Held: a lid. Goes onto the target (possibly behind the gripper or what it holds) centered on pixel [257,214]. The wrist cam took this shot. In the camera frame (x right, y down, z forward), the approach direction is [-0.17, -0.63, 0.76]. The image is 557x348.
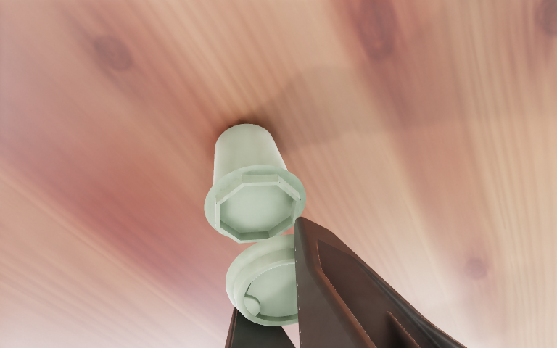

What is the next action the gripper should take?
Swing the lid's rear end 4° away from the camera, pivoting on its leading end. Move the lid 4 mm left and 7 mm toward the camera. Then push it straight on.
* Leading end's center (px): x=283, y=276
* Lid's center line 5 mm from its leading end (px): x=286, y=289
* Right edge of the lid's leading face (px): x=339, y=263
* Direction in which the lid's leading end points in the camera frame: [-0.17, -0.58, 0.80]
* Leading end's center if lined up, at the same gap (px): x=267, y=265
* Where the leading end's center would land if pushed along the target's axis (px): x=271, y=225
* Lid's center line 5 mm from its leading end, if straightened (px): x=286, y=289
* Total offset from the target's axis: 8 mm
